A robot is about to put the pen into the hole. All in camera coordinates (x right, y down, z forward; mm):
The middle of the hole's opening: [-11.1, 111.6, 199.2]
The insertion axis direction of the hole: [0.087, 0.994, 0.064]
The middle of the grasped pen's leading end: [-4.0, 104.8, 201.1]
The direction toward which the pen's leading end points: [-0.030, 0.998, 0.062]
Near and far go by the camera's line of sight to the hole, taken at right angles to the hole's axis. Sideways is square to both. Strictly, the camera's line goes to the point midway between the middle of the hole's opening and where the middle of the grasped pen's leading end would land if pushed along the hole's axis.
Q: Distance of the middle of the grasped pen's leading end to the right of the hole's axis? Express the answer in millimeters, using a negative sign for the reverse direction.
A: 8
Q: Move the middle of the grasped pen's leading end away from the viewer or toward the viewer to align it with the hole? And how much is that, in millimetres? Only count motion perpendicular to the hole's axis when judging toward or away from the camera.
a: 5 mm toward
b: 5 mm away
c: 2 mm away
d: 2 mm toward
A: d
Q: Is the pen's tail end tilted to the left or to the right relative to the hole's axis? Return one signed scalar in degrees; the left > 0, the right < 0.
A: -7
